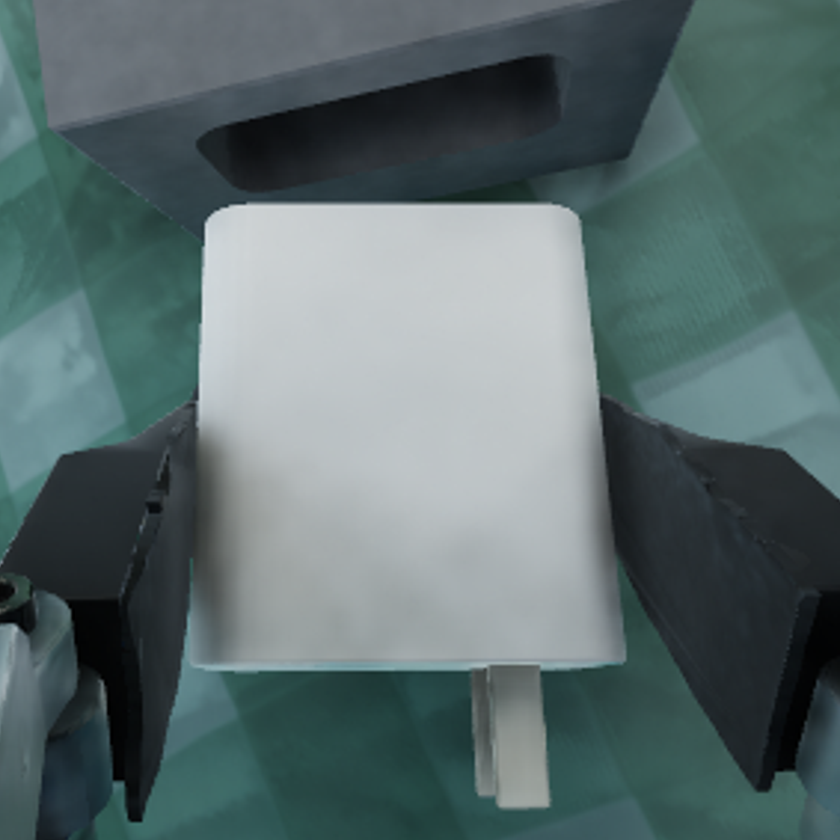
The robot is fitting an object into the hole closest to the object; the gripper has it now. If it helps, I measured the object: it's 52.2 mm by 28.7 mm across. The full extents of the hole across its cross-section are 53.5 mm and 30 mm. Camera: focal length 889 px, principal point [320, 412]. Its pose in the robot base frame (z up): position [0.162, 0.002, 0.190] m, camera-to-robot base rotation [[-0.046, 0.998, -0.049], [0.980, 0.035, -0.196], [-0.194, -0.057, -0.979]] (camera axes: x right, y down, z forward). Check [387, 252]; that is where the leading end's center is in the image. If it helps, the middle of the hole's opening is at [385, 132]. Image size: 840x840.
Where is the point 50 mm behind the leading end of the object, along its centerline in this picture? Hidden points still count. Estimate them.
[398, 594]
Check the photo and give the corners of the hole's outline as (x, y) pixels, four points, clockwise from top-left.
[182, 134], [576, 45], [560, 131], [243, 197]
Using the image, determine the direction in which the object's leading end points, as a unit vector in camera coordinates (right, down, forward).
[-0.01, -0.95, 0.31]
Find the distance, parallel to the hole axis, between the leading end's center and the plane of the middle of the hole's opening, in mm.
18 mm
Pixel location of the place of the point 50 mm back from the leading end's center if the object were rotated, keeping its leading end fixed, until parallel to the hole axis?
[438, 590]
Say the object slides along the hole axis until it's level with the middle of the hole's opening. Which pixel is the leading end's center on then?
[369, 135]
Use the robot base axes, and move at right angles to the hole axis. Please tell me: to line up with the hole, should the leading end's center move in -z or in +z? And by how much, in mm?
0 mm
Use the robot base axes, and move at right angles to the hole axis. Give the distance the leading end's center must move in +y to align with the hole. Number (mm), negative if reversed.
+2
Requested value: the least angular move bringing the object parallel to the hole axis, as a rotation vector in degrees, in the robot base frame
[-3, 14, 5]
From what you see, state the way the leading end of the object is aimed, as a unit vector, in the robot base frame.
[-0.96, -0.10, -0.24]
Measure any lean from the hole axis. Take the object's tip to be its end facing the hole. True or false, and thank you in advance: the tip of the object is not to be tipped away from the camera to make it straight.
True
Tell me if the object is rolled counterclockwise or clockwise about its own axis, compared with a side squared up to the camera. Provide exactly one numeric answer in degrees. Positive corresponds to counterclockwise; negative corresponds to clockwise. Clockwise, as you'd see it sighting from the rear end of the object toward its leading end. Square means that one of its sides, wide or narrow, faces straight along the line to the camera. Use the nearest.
-5
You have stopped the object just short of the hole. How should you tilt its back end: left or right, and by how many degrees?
Right, 6°
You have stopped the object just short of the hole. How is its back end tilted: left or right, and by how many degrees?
Left, 6°
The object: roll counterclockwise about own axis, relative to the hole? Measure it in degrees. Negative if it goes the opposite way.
-13
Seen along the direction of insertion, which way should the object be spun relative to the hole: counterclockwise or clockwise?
It should be spun counterclockwise.
